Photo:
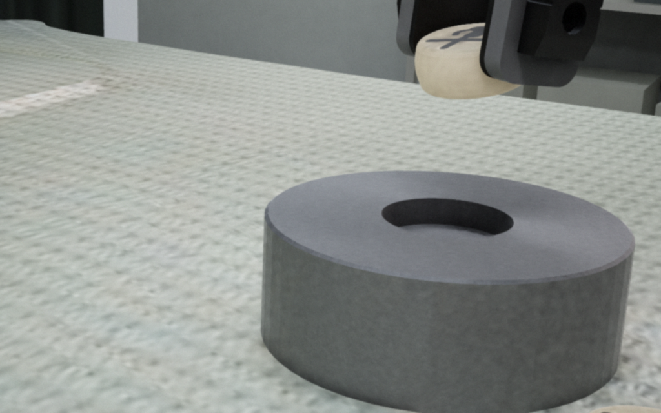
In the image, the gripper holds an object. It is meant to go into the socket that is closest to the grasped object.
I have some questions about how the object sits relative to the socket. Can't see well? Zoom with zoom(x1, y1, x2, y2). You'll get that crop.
zoom(340, 0, 620, 280)
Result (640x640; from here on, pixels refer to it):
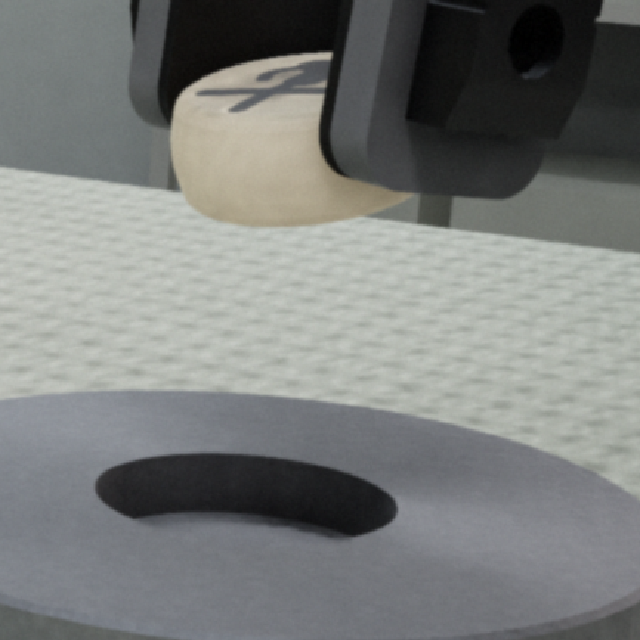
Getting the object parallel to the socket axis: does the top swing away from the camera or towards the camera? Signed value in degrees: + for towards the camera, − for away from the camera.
-8
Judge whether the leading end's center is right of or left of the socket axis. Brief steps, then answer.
Leading end at [307, 191], socket at [245, 495]
Gap along the axis ≈ 30.3 mm
Pushed straight in, it lands at [281, 490]
Its miss has a component of 35.8 px right
Scale that way ≈ 10.11 px/mm
Offset = 35.8 / 10.11 = 3.5 mm
Answer: Right
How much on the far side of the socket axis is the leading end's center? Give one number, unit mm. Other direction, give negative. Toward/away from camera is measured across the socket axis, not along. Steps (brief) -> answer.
Leading end at [307, 191], socket at [245, 495]
Gap along the axis ≈ 30.3 mm
Pushed straight in, it lands at [281, 490]
Its miss has a component of 8.4 px away from the camera
Scale that way ≈ 2.87 px/mm
Offset = 8.4 / 2.87 = 2.9 mm
Answer: 2.9
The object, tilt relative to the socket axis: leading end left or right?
Right
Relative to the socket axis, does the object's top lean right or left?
Left
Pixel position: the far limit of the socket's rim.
[249, 454]
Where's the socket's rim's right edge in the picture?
[397, 508]
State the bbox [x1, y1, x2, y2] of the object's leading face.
[183, 153, 432, 232]
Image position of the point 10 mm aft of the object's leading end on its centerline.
[298, 90]
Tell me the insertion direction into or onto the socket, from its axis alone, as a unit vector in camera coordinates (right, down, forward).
[-0.05, 0.96, 0.29]
